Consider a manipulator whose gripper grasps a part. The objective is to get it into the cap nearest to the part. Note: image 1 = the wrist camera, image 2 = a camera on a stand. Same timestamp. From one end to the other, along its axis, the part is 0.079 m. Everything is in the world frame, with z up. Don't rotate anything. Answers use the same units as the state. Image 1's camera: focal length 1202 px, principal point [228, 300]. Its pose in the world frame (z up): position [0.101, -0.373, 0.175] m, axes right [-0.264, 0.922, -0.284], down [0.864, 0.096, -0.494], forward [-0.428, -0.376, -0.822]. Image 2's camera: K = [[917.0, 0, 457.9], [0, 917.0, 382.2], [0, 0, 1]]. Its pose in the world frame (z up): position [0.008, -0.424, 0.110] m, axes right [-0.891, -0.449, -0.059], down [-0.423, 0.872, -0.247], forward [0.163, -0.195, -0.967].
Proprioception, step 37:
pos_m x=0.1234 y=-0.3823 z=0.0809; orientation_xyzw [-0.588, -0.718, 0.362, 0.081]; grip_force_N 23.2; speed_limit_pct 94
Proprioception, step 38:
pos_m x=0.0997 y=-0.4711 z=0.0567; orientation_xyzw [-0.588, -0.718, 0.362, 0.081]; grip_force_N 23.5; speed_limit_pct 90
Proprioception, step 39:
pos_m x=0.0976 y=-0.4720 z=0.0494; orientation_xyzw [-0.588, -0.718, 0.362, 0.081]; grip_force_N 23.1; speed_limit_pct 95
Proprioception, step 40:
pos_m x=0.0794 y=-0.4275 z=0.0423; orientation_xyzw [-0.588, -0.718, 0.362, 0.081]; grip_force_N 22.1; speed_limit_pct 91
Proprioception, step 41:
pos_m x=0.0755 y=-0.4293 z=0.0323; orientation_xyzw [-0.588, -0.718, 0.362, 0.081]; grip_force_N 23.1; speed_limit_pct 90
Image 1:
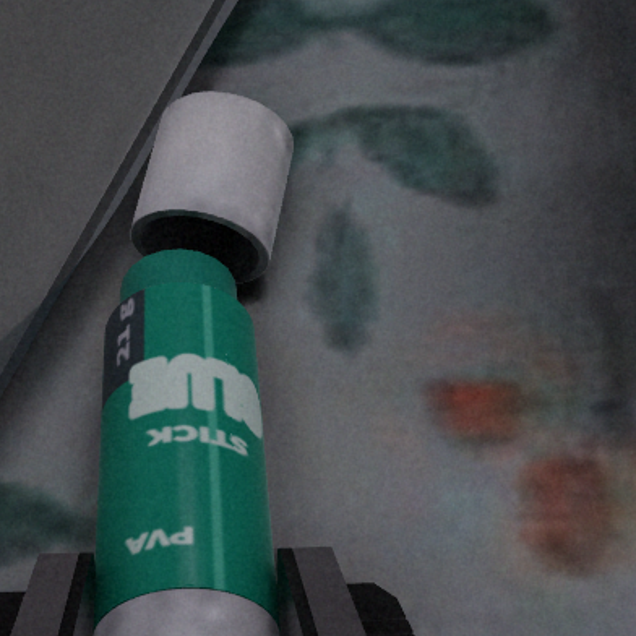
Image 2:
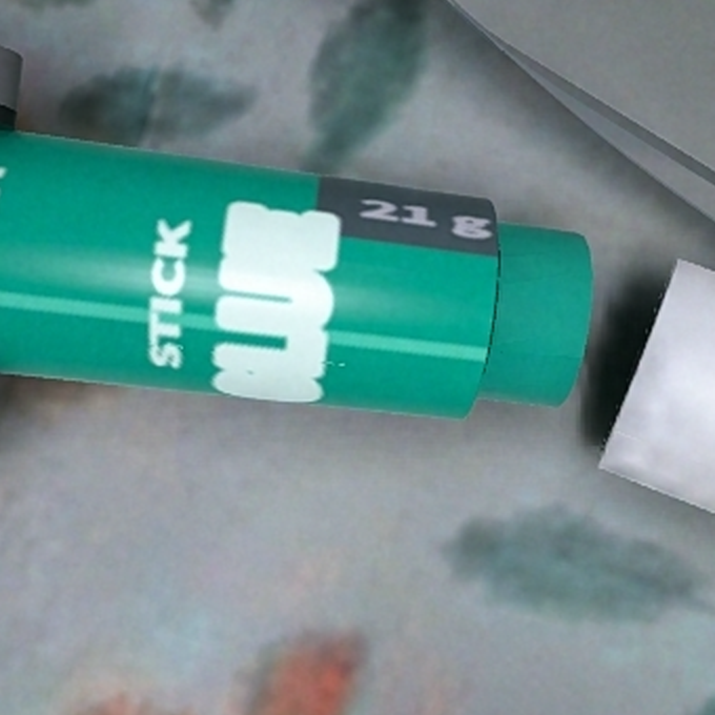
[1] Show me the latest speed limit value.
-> 90%

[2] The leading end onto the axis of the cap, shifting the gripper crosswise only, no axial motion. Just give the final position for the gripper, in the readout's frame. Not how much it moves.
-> x=0.0754 y=-0.4278 z=0.0316

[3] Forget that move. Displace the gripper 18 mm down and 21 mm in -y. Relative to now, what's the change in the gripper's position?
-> x=0.0000 y=-0.0210 z=-0.0180

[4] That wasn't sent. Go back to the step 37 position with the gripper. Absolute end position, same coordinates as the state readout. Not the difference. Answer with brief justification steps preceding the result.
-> Now at x=0.0755 y=-0.4293 z=0.0323
Move by x=0.0479 y=0.0470 z=0.0486
x: 0.0755 + 0.0479 = 0.1234
y: -0.4293 + 0.0470 = -0.3823
z: 0.0323 + 0.0486 = 0.0809
Final answer: x=0.1234 y=-0.3823 z=0.0809
